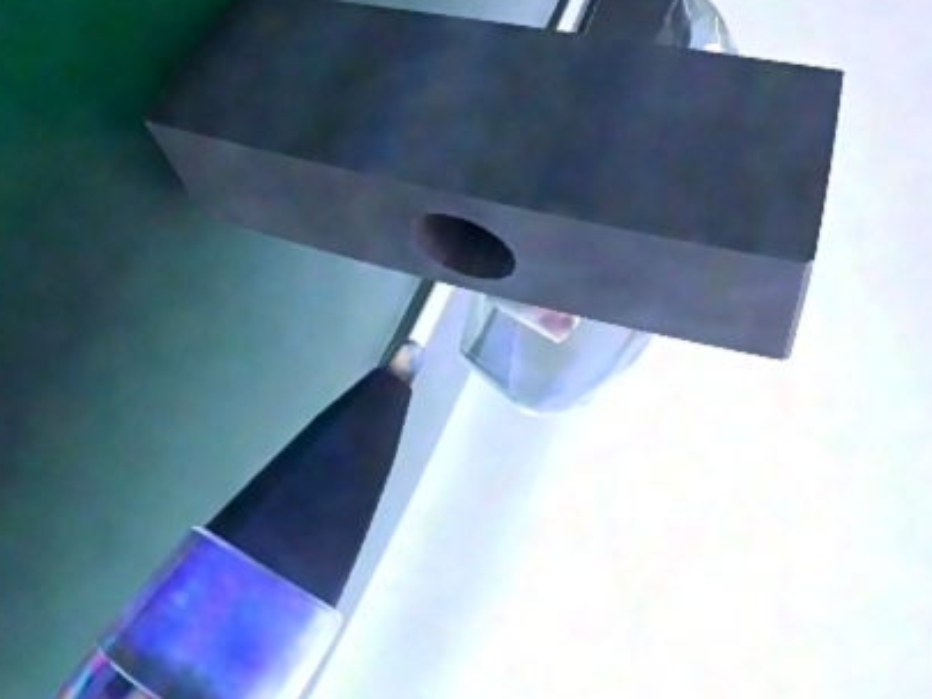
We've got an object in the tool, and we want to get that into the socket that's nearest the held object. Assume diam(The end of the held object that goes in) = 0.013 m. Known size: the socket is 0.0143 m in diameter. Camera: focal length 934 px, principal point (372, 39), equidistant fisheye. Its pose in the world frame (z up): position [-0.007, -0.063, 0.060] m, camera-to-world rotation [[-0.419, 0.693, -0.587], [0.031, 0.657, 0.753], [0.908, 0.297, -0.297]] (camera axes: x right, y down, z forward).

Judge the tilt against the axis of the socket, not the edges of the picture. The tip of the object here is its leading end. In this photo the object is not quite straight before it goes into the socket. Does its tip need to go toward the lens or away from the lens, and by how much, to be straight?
Away from the lens, 3°
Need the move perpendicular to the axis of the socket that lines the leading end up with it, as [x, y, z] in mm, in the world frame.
[0.0, -2.6, 0.6]
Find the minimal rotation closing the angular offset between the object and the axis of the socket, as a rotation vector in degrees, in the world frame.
[0, -6, -2]
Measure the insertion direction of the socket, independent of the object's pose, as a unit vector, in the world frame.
[-1.00, 0.00, 0.00]
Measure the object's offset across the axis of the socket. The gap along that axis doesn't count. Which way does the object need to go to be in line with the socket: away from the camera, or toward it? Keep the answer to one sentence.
It needs to go toward the camera.
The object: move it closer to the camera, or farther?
Closer
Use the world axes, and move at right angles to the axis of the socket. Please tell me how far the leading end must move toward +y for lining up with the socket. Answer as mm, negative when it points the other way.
-2.6
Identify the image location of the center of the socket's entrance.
(462, 247)
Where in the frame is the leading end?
(415, 344)
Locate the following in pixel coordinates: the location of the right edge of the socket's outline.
(514, 271)
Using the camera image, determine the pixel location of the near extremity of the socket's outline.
(474, 222)
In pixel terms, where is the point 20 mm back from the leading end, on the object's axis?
(328, 480)
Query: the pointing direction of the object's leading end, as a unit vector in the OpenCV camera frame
[0.51, -0.68, 0.52]
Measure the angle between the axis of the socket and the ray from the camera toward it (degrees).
63
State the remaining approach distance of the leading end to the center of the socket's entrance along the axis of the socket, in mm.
13.6 mm
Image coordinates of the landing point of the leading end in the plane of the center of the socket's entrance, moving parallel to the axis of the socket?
(457, 255)
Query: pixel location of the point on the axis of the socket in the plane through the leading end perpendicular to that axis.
(420, 338)
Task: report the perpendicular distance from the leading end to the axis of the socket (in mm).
2.7
